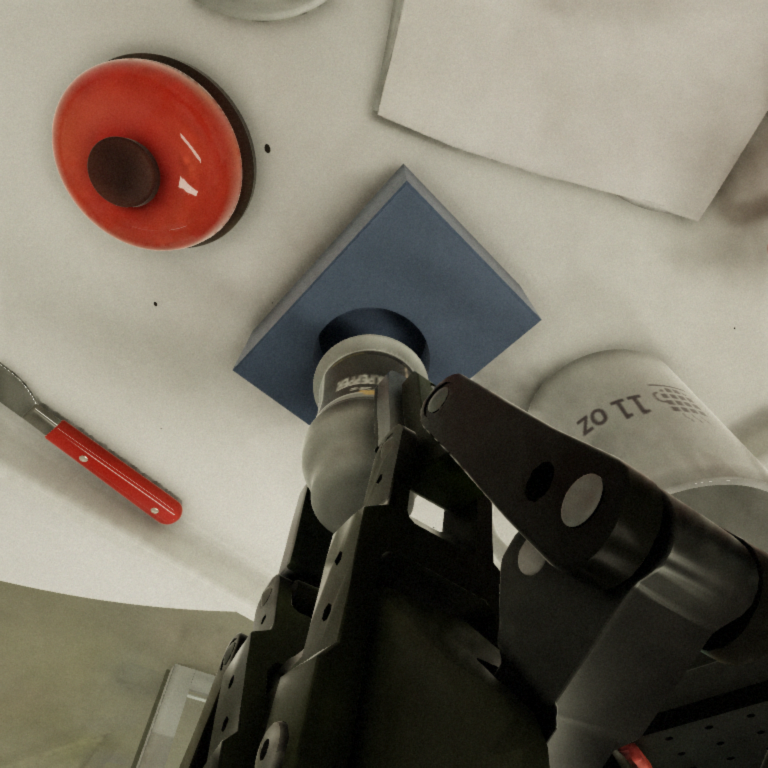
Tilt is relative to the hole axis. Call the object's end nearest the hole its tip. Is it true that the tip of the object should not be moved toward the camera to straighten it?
No
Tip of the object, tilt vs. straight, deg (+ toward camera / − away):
-5.0°
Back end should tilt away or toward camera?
away
